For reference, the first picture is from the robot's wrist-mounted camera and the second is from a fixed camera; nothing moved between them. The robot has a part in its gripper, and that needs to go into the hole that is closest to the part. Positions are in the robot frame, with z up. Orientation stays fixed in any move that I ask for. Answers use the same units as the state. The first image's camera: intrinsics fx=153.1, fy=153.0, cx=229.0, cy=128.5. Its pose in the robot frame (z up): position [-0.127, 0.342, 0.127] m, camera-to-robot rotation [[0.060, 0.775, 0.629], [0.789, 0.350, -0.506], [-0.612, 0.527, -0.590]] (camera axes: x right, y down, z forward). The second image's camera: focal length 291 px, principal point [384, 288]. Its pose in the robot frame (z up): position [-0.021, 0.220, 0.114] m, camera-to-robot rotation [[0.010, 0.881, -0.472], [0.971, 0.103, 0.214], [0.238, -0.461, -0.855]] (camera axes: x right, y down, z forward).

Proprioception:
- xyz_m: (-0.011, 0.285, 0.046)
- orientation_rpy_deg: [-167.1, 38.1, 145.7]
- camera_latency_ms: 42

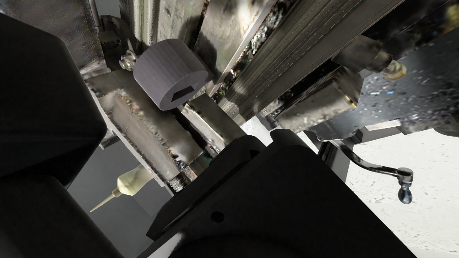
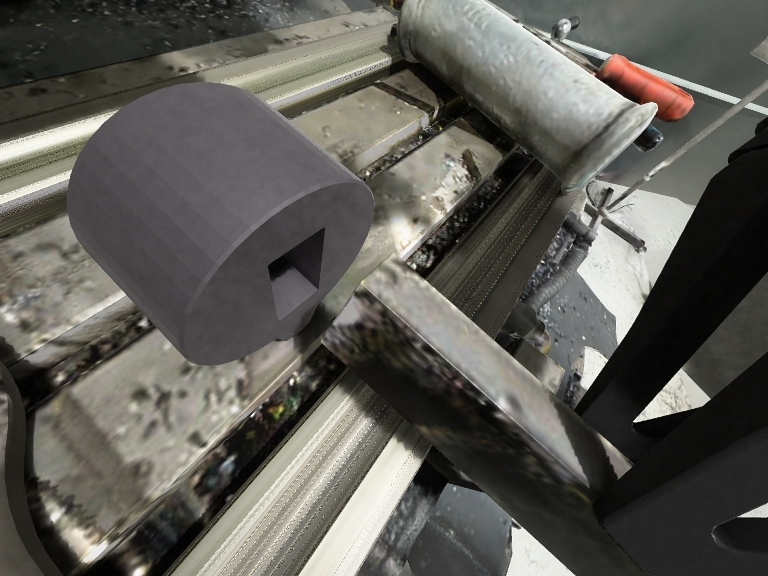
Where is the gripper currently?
(-0.011, 0.285, 0.046)
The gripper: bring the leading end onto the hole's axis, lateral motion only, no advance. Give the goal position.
(-0.007, 0.282, 0.042)
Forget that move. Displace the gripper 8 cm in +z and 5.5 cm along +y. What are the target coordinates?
(-0.011, 0.340, 0.126)
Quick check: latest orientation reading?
[-167.1, 38.1, 145.7]
